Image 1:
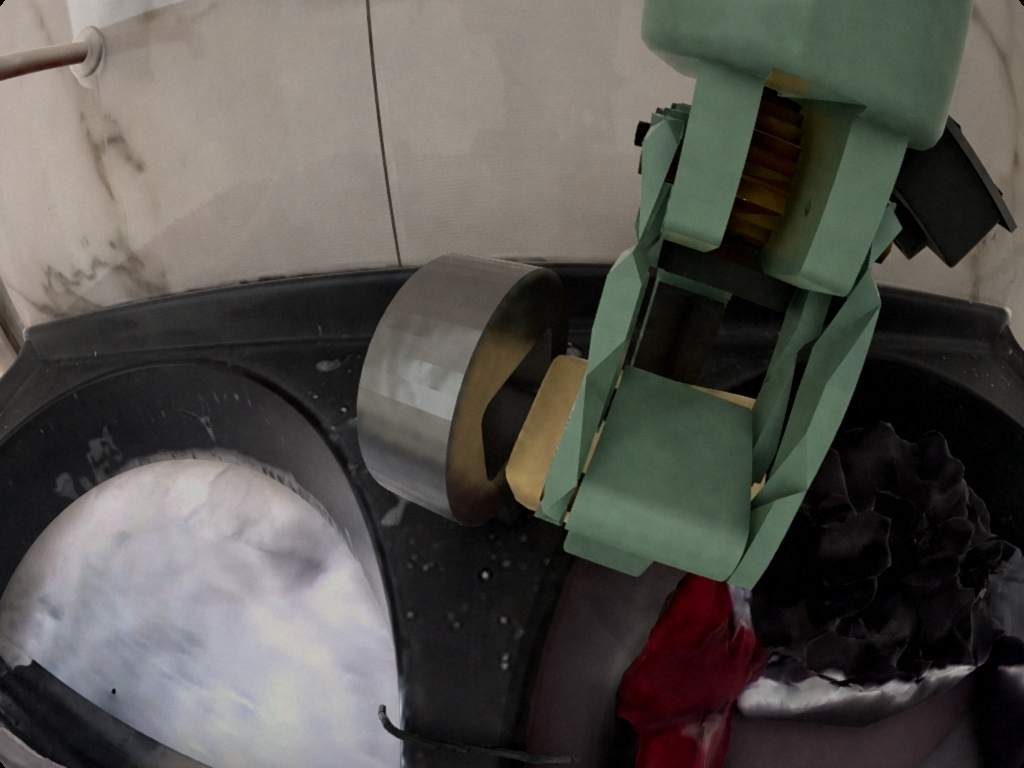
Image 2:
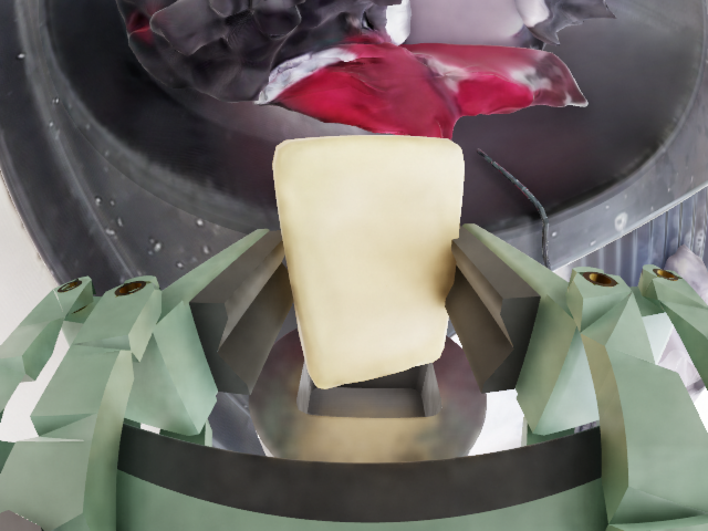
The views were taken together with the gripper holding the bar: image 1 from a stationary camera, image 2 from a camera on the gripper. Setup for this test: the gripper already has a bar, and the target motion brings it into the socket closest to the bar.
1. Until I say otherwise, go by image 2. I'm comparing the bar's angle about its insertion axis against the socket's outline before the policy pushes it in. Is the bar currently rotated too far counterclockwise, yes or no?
Yes.
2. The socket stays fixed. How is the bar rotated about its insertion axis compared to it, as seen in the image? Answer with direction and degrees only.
counterclockwise 17 degrees
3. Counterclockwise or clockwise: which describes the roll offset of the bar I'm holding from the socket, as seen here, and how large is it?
Counterclockwise, 17°.
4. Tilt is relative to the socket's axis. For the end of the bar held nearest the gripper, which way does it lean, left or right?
left
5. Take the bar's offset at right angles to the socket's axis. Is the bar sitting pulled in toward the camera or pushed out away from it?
Pushed out away from the camera, 9.9 mm.
